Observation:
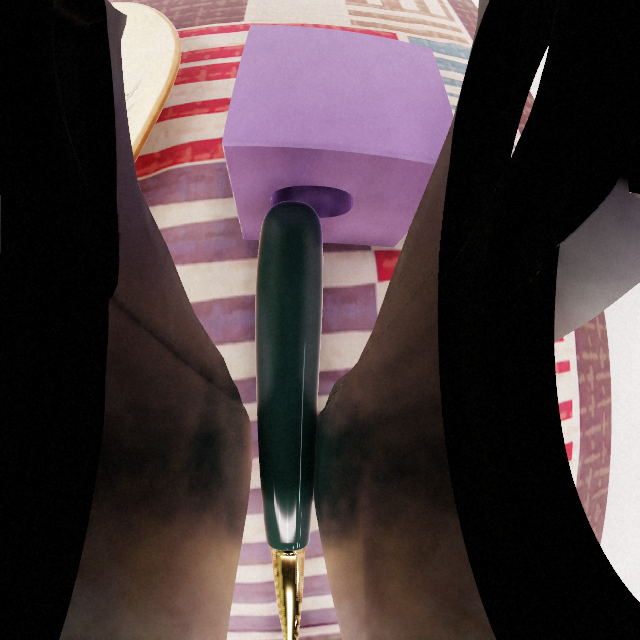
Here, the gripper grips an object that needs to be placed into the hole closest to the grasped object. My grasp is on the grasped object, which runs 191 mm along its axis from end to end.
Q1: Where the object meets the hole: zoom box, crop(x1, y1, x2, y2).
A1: crop(150, 120, 440, 410)
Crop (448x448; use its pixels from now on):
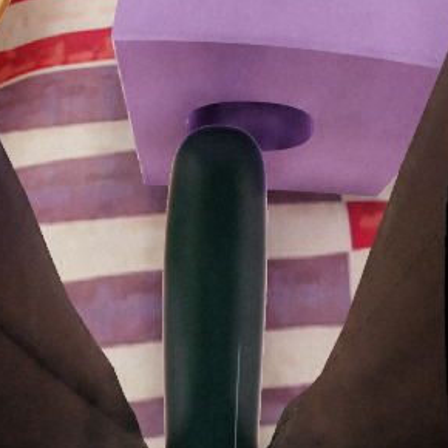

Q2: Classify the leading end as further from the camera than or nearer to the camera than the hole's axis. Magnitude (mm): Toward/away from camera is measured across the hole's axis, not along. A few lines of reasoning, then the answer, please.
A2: Leading end at (220, 130), hole at (250, 128)
Gap along the axis ≈ 0.3 mm
Pushed straight in, it lands at (220, 128)
Its miss has a component of 1.2 px further from the camera
Scale that way ≈ 2.92 px/mm
Offset = 1.2 / 2.92 = 0.4 mm
Final answer: 0.4 mm further

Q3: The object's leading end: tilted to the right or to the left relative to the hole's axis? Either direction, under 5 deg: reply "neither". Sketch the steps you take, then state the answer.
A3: Leading end at (220, 130)
30 mm back along its center line: (213, 311)
If it were straight, that would be at (215, 311)
The difference has a component of 1.1 px to the left
At about 6.74 px/mm, that's 1.1 / 6.74 = 0.2 mm
Its tail end leans asin(0.2 / 30) = 0° that way
Final answer: neither

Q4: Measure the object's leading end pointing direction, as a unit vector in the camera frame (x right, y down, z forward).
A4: [0.01, -0.99, 0.16]

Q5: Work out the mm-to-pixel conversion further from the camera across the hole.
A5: 2.9

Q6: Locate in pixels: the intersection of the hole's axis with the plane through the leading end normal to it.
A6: (250, 129)
